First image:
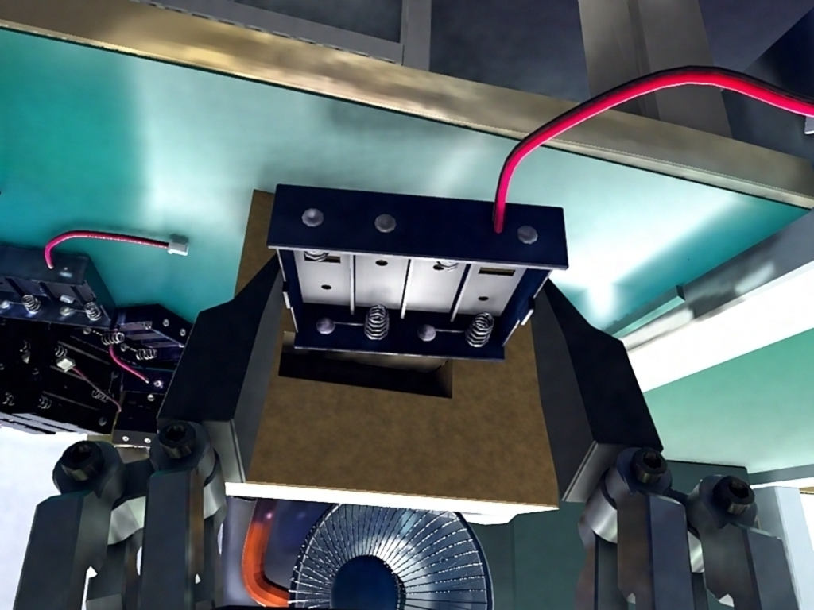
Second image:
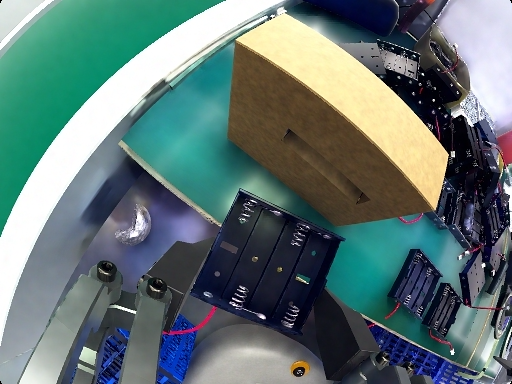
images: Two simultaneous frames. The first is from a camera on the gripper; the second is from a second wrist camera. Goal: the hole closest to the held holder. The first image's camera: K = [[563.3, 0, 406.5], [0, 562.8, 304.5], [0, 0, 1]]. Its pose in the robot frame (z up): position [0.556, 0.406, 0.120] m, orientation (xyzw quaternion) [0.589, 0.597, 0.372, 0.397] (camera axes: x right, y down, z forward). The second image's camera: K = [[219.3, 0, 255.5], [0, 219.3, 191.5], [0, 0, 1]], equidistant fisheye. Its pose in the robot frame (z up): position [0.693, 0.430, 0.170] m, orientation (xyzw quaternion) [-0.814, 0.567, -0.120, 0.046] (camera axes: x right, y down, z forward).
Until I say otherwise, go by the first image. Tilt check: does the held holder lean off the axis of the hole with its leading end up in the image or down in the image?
Down
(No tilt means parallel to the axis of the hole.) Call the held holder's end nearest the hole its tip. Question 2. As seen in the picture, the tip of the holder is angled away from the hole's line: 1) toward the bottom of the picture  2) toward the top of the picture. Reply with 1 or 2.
1
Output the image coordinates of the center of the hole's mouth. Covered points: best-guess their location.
(370, 365)
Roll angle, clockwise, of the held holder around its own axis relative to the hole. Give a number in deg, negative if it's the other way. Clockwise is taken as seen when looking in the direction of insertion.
0
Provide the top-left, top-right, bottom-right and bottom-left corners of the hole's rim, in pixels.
(284, 331), (452, 356), (452, 398), (277, 376)
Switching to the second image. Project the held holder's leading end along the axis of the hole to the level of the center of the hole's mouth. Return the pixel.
(325, 168)
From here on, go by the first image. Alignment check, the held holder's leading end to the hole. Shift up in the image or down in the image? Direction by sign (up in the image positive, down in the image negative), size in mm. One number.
-0.5
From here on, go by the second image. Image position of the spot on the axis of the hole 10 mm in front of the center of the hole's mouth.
(317, 181)
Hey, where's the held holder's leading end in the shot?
(292, 215)
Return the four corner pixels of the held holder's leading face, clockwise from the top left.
(240, 186), (346, 237), (333, 237), (238, 192)
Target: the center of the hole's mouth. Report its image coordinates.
(326, 169)
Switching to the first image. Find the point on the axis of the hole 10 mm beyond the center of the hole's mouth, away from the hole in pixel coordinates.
(378, 357)
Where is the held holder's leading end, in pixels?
(401, 332)
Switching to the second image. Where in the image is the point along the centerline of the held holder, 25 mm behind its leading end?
(273, 258)
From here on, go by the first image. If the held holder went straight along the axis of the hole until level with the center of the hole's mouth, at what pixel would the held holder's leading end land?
(371, 364)
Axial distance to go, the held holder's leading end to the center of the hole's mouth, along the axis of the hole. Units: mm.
34.7 mm
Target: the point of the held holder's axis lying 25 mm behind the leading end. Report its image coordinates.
(407, 295)
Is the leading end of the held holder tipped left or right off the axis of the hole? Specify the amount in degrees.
14 degrees right
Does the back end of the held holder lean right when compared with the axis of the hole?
No
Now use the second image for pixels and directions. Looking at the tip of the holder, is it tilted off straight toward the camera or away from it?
Toward
